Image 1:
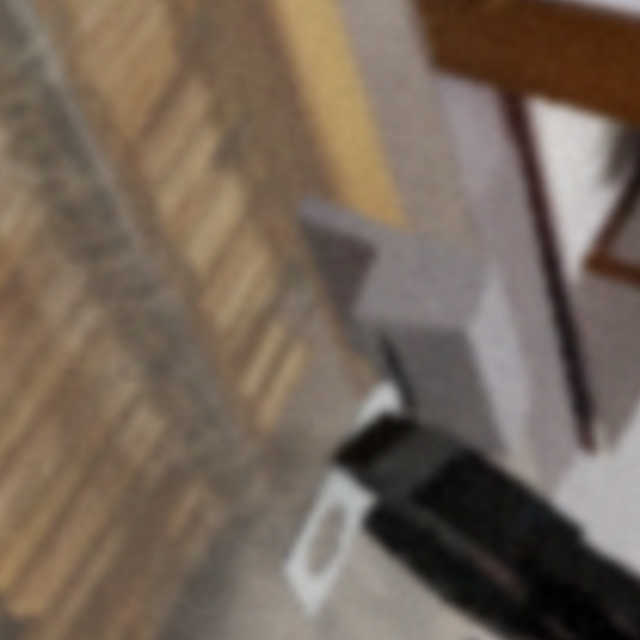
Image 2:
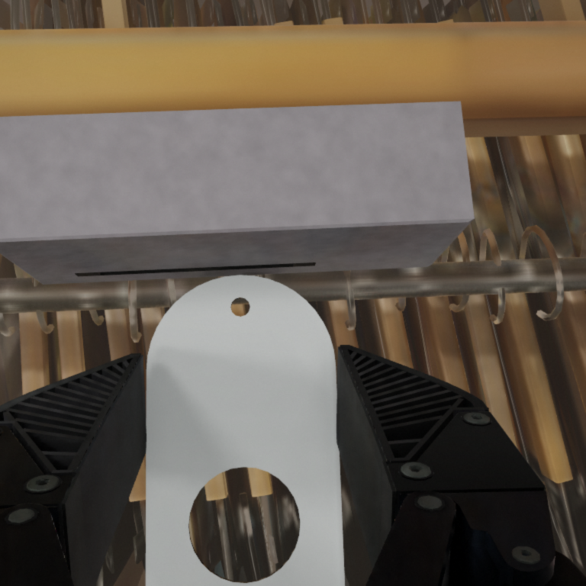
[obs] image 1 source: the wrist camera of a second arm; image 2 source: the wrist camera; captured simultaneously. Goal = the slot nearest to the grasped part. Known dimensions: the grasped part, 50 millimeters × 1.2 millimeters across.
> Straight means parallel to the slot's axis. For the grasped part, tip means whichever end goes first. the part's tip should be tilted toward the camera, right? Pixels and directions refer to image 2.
no
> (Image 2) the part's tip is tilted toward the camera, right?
yes
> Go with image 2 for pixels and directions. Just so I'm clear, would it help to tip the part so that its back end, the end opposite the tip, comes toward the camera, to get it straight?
Yes
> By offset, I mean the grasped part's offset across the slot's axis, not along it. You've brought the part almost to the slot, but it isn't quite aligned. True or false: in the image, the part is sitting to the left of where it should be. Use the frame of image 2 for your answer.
False
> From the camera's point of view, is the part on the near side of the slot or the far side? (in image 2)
The far side.
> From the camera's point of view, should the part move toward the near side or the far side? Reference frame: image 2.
Toward the near side.
